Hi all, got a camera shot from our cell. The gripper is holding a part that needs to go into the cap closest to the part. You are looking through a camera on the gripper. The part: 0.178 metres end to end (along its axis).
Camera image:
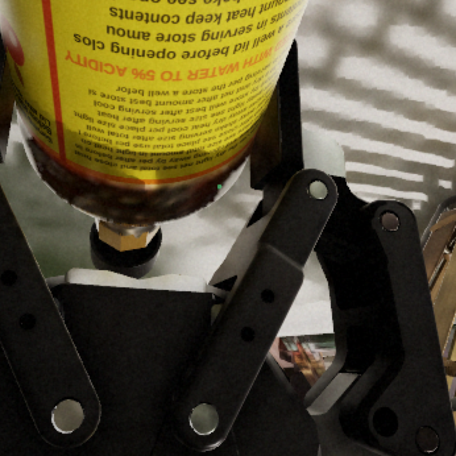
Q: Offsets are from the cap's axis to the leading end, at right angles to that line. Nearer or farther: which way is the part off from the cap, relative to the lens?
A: Nearer

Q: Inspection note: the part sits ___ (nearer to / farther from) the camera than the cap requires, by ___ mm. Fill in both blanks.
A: Nearer to, 1.6 mm

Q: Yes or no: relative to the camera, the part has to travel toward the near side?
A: No
